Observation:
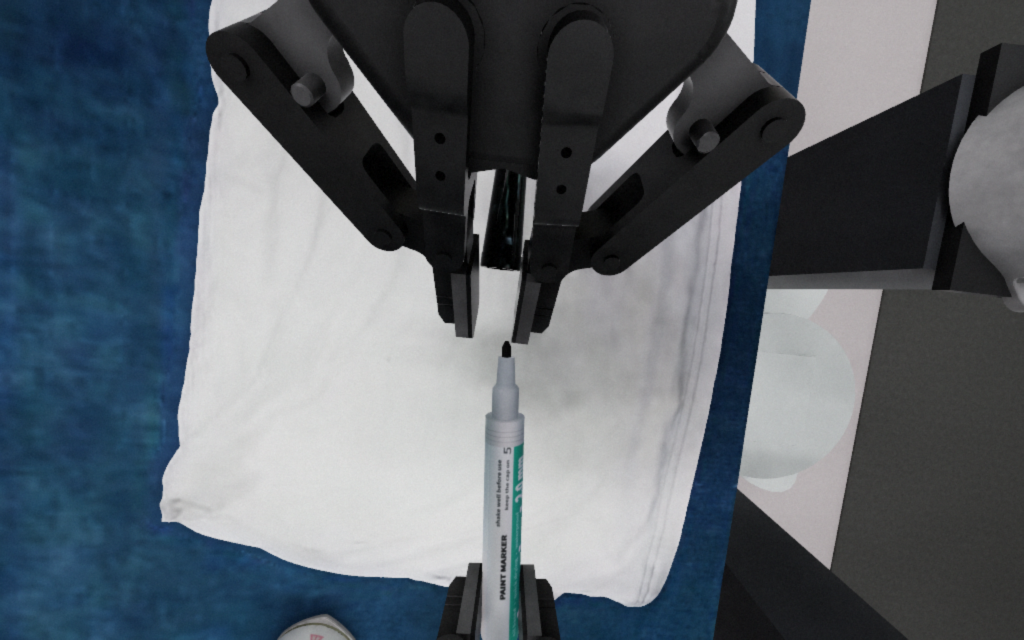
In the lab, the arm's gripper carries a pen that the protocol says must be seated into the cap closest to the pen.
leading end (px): (506, 341)
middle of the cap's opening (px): (500, 268)
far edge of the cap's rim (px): (500, 269)
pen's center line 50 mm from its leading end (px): (504, 459)
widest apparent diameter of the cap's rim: 28 px
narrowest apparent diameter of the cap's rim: 1 px
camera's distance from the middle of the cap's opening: 15.3 cm
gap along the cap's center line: 0.0290 m
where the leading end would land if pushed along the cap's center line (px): (514, 270)
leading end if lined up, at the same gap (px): (492, 339)
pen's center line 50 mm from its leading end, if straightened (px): (493, 457)
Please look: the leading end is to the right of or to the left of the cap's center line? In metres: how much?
right, 0.0060 m
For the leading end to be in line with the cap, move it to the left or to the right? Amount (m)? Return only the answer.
left, 0.0060 m
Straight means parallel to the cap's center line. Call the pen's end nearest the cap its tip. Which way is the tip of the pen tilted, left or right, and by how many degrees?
Left, 5 degrees
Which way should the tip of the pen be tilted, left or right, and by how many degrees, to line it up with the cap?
Right, 5 degrees
